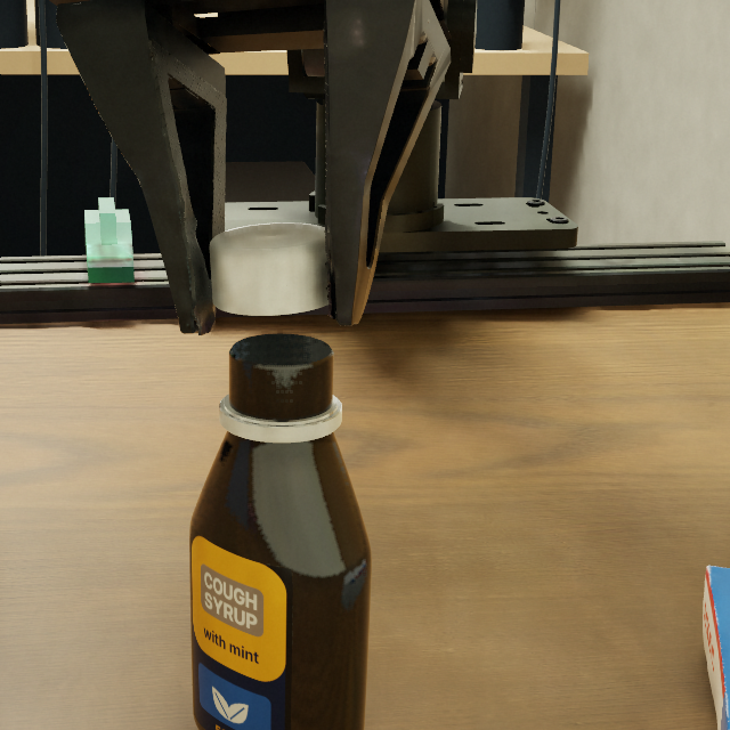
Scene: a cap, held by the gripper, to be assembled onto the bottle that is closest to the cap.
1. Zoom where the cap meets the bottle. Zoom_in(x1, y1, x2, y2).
zoom_in(170, 180, 390, 400)
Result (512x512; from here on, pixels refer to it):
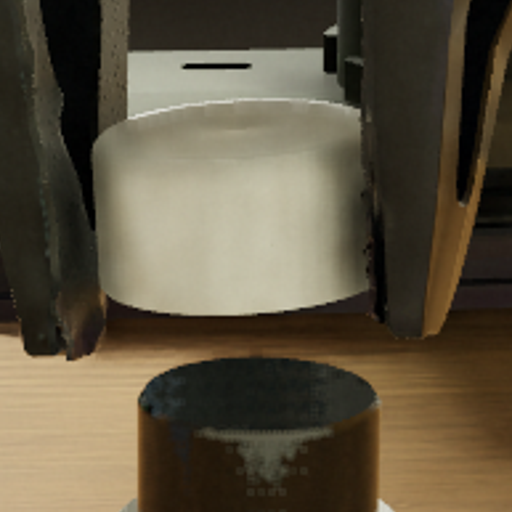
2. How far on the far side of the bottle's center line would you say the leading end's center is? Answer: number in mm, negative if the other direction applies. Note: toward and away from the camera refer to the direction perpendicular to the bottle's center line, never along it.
+4.7
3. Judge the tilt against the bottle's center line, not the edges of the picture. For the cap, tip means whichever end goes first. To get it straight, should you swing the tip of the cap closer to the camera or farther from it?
farther
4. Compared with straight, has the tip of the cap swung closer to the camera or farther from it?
closer
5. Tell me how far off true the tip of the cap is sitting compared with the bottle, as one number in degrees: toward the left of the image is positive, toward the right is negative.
-4°
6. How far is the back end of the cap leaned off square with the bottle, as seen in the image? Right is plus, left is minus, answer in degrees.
-4°
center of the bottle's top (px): (259, 392)
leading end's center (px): (247, 274)
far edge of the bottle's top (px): (259, 354)
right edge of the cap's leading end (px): (393, 265)
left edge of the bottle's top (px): (136, 391)
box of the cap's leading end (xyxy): [100, 236, 393, 316]
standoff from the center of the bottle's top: 11.2 mm
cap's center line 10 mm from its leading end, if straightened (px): (248, 181)
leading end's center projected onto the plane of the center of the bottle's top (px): (246, 378)
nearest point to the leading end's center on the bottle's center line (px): (260, 288)
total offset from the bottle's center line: 4.9 mm
